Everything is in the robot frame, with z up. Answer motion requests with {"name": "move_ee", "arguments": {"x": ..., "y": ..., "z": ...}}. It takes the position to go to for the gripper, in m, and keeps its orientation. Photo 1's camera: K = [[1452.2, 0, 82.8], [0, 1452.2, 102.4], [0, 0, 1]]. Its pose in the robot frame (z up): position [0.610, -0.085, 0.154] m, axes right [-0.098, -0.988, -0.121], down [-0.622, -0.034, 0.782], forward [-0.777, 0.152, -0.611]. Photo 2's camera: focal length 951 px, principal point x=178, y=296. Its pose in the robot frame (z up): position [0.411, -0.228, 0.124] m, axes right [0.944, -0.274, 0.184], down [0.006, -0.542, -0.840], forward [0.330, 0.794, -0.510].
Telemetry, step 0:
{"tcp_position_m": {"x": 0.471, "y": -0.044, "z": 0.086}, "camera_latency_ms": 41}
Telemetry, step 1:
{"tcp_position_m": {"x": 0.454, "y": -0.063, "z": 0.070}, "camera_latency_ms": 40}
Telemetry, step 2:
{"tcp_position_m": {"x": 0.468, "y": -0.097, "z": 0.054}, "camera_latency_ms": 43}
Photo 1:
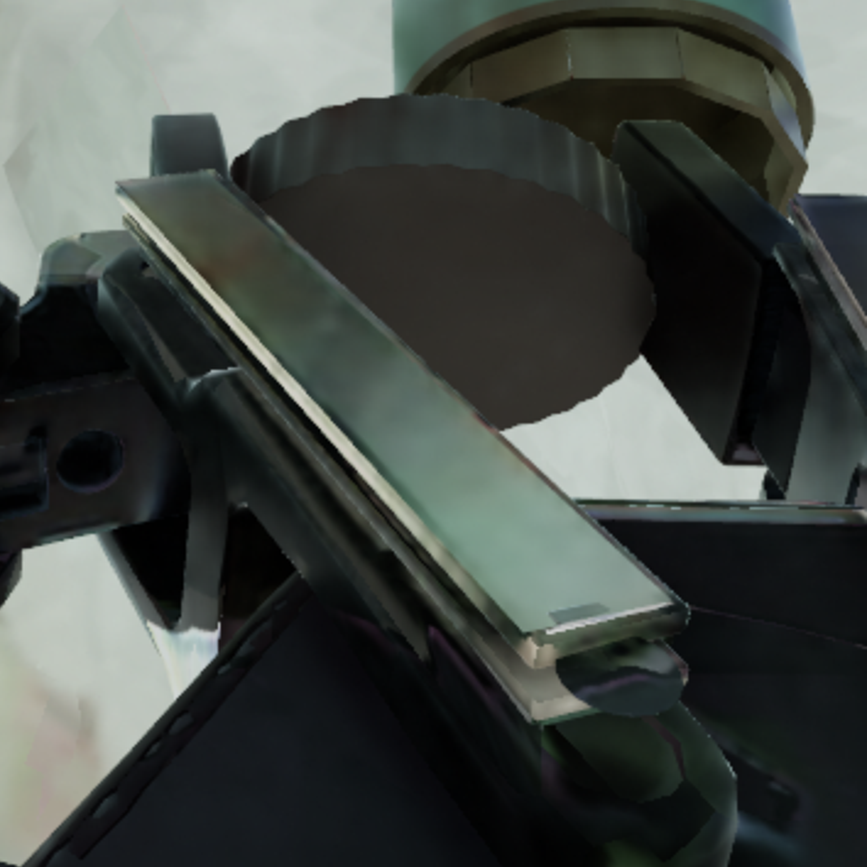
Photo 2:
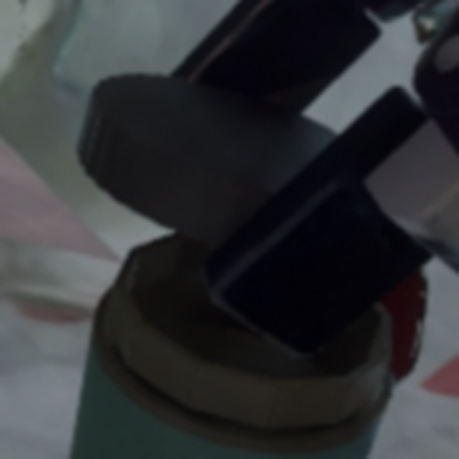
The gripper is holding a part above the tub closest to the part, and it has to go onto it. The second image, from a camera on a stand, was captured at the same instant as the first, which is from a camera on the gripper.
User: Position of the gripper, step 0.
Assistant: {"x": 0.471, "y": -0.044, "z": 0.086}
